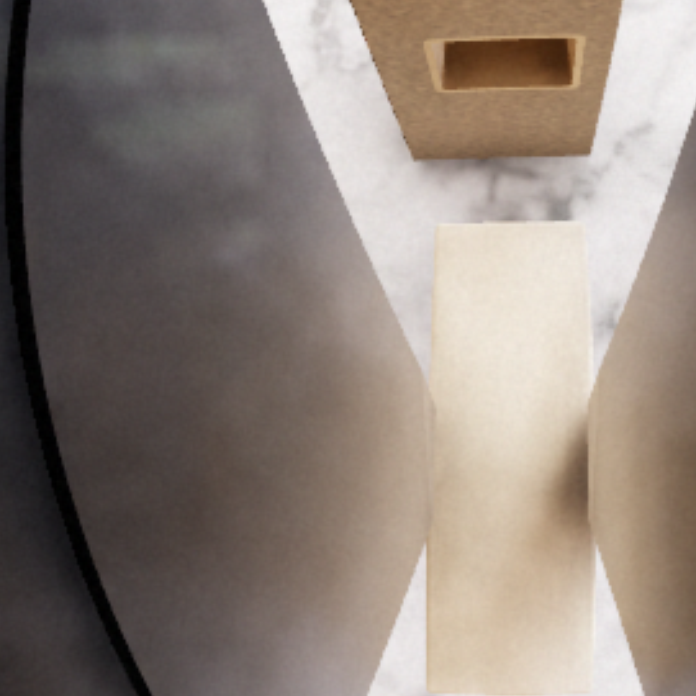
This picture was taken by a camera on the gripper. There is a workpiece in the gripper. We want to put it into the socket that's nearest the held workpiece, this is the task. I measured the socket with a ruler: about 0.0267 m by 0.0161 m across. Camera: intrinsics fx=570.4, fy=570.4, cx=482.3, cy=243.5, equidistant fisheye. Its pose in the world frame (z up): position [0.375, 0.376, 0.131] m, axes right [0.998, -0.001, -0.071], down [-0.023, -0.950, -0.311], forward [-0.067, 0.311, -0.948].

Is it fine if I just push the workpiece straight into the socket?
No. Swing the workpiece's back end 4° away from the viewer, pivoting on its leading end. Move the workpiece 4 mm toward the viewer. Then push it straight in.
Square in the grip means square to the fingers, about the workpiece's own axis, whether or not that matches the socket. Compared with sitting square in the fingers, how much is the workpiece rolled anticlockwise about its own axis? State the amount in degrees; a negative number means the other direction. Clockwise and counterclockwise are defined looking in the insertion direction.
0
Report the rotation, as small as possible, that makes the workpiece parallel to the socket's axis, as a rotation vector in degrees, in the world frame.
[4, 0, 0]
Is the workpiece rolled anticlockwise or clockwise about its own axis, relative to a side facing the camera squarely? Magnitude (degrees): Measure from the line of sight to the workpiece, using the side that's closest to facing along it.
0°
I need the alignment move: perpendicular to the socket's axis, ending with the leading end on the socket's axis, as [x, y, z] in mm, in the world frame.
[-0.2, 0.0, 3.6]
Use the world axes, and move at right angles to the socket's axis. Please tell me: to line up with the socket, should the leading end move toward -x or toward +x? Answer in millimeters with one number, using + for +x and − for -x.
0
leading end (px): (510, 237)
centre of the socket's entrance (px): (505, 64)
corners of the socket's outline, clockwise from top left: (431, 42), (577, 37), (571, 86), (442, 90)
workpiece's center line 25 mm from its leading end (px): (511, 380)
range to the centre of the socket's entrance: 11.2 cm
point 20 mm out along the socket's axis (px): (507, 155)
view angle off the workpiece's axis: 68°
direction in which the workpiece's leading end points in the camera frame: [0.01, -0.93, 0.37]
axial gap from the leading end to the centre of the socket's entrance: 34 mm
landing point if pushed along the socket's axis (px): (507, 75)
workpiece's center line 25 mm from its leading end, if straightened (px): (512, 381)
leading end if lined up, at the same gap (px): (509, 230)
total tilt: 4°
